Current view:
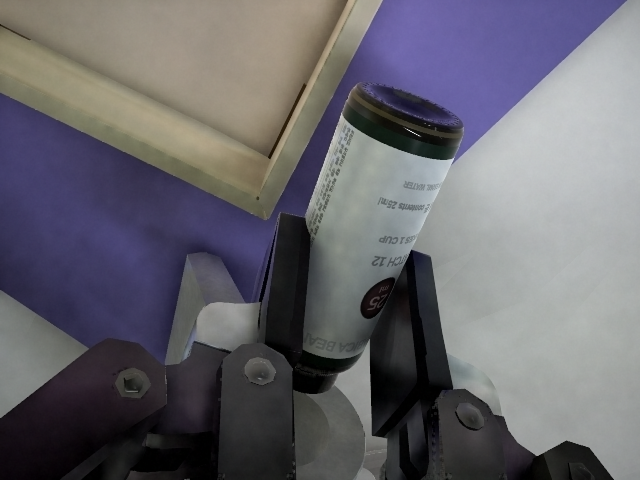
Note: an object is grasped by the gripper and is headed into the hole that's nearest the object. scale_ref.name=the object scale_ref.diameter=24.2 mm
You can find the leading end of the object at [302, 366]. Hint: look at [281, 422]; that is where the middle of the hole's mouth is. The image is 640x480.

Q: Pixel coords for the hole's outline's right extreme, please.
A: [328, 441]
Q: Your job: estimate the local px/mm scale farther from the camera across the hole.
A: 2.8
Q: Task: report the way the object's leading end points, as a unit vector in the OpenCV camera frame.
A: [-0.32, 0.84, 0.45]
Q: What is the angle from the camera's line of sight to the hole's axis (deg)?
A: 42°
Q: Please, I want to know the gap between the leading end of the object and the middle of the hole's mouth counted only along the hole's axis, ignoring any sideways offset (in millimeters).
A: 24.0 mm
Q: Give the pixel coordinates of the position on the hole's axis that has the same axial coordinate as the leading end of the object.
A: [305, 360]
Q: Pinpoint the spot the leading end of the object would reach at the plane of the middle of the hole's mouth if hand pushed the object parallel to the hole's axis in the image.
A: [278, 429]
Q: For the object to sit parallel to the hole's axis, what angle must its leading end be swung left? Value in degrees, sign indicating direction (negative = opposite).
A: -1
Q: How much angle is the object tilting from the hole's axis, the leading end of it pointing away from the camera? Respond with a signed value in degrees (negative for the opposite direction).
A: -3
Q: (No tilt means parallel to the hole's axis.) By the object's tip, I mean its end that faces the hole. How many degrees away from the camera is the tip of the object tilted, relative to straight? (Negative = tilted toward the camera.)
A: -3°
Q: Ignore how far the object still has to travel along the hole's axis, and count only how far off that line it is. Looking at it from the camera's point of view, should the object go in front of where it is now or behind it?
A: behind
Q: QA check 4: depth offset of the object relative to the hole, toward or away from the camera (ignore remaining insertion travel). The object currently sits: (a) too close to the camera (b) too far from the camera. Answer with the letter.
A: a
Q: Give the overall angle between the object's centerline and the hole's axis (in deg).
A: 3°
